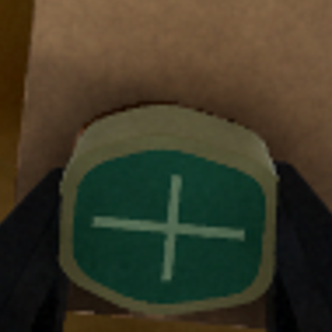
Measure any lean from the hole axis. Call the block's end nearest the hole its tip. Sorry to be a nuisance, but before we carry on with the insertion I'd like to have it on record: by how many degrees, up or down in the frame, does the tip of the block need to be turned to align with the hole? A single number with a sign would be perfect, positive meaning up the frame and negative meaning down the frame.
-5°
